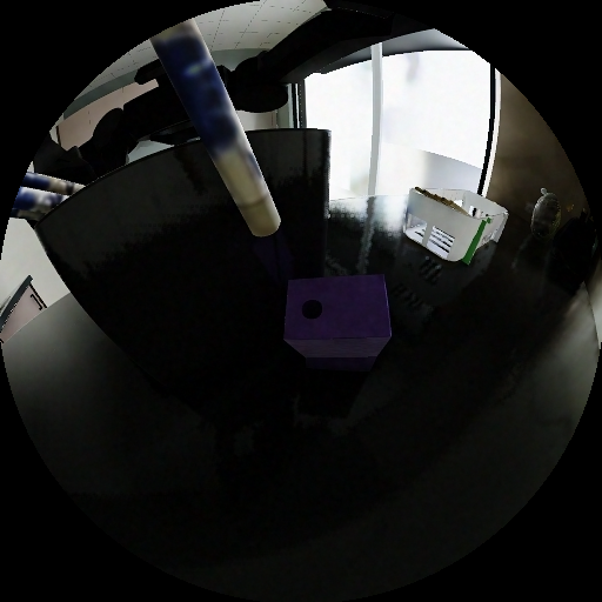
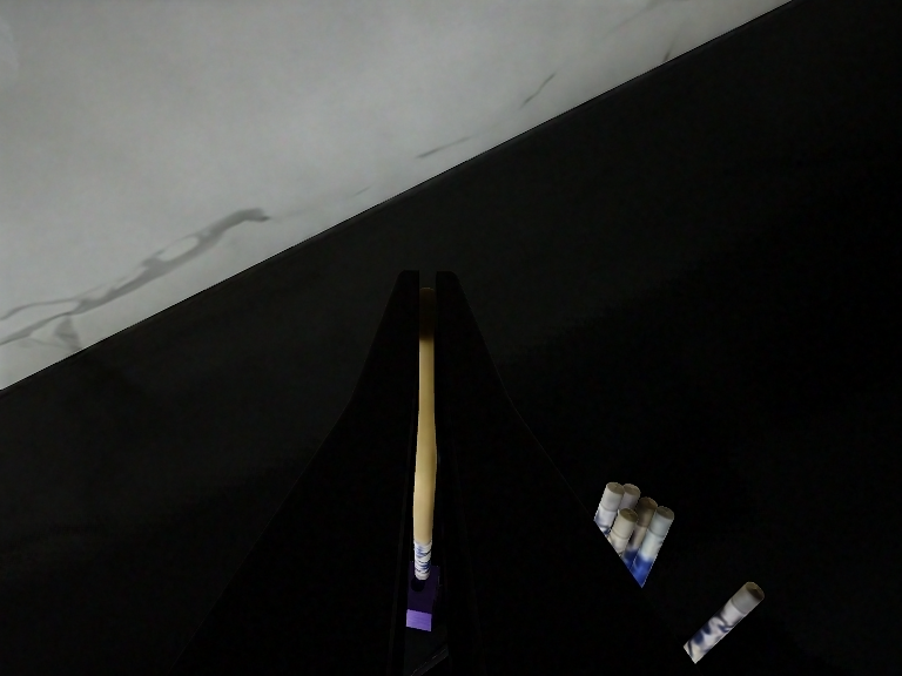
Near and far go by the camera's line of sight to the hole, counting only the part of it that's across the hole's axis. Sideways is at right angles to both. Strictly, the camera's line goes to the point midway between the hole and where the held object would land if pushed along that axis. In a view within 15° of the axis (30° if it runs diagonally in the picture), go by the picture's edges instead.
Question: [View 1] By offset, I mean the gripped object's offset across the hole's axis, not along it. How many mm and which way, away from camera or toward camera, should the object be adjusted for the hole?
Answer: 6 mm toward the camera.
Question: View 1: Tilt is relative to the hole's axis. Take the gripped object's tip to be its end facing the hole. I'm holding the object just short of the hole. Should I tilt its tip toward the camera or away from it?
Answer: Away from the camera.
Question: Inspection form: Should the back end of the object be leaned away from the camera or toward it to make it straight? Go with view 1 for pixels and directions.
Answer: The back end should be leaned 5° toward the camera.
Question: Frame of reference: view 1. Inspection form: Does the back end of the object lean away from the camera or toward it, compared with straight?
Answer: The back end leans 5° away from the camera.
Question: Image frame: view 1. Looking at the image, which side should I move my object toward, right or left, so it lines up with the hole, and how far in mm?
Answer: Right, 2 mm
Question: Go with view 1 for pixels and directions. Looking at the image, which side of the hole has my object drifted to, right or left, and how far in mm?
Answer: Left, 2 mm
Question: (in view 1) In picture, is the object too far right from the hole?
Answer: No
